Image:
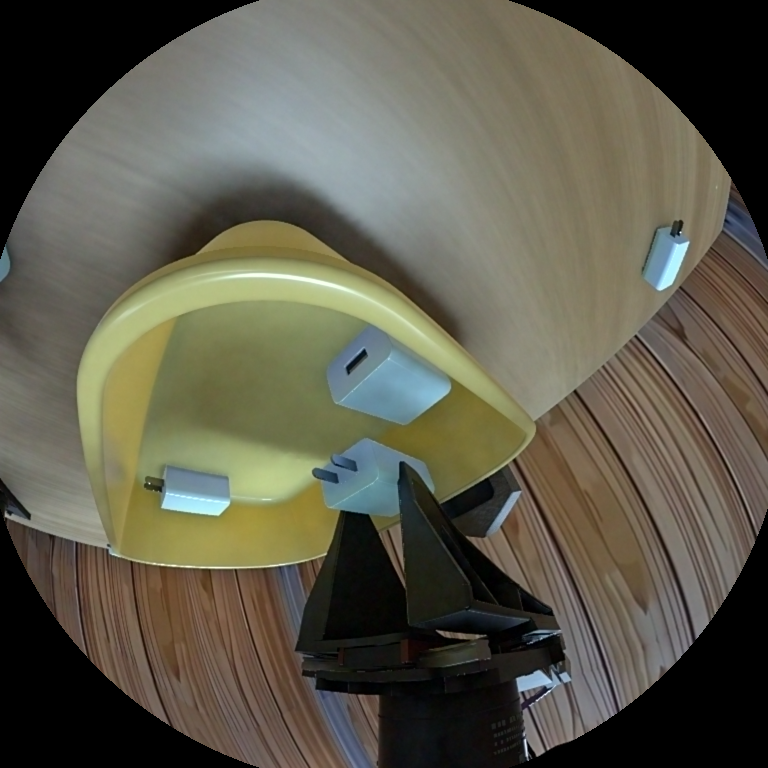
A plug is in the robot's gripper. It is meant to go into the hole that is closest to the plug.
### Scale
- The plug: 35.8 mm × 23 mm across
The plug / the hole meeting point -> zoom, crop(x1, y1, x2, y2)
crop(260, 330, 560, 630)
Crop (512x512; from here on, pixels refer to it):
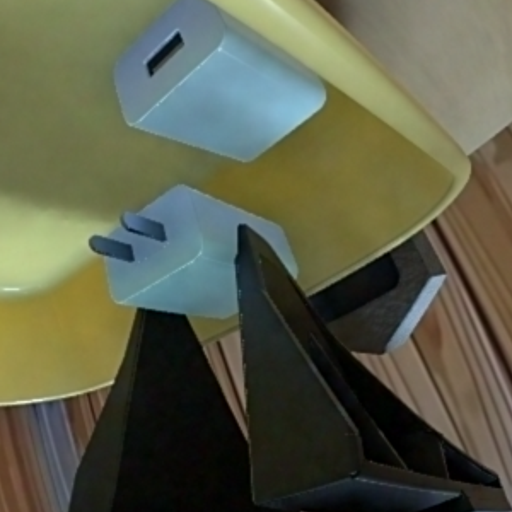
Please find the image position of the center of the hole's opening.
[345, 276]
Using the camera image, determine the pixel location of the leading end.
[248, 272]
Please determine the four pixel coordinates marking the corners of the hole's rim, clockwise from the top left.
[291, 268], [372, 219], [404, 282], [317, 328]
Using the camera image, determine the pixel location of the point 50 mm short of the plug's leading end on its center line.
[141, 243]
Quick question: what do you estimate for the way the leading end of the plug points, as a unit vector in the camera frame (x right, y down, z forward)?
[0.62, 0.42, 0.66]
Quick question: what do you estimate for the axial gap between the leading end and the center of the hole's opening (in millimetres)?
44.9 mm
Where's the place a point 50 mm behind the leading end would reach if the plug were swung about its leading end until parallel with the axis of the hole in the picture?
[136, 269]
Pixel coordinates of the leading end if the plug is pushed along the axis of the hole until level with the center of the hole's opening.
[311, 271]
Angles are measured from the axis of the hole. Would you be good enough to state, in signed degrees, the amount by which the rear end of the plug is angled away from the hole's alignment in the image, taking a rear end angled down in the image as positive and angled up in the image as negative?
-8°
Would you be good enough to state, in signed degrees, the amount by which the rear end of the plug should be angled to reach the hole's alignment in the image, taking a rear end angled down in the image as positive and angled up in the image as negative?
+8°
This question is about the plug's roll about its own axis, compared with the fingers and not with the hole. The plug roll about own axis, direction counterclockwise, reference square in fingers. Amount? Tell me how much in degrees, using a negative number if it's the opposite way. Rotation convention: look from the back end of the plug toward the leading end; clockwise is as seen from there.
0
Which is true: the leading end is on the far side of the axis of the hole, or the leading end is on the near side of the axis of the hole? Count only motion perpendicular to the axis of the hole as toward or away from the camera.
far side
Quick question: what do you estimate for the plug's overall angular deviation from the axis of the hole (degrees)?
8°
